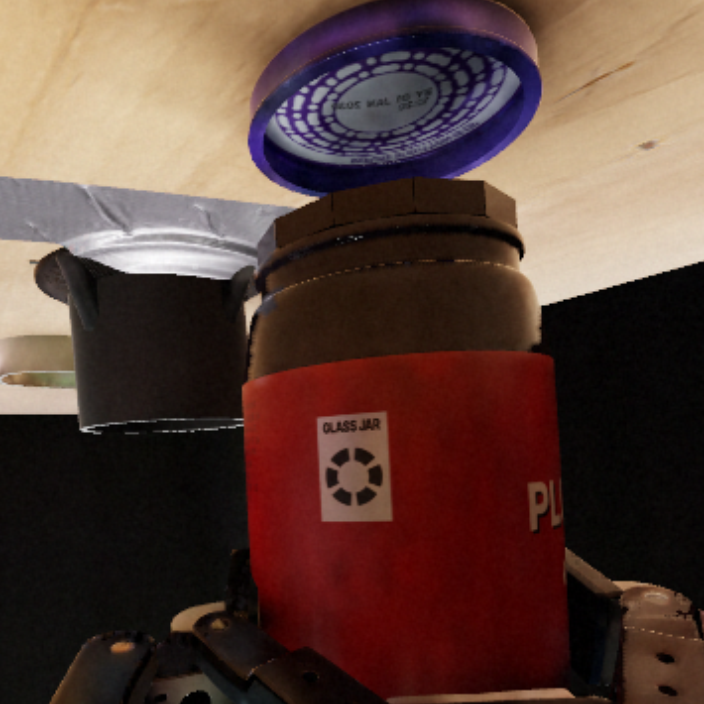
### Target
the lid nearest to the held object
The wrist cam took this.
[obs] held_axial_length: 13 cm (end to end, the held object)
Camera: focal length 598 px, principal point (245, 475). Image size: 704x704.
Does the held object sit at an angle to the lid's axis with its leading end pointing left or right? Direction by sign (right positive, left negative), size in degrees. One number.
0
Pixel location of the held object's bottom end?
(380, 233)
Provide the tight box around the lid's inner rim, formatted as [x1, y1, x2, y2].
[263, 48, 523, 192]
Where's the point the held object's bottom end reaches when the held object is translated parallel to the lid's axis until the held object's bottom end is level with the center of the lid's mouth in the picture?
(375, 137)
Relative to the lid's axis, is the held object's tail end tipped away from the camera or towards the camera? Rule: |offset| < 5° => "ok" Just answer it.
ok
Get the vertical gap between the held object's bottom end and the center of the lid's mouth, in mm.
22.9 mm
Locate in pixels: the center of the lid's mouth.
(386, 135)
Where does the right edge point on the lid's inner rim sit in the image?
(522, 109)
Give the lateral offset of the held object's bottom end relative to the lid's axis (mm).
2.7 mm
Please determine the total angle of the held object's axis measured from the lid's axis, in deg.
0°
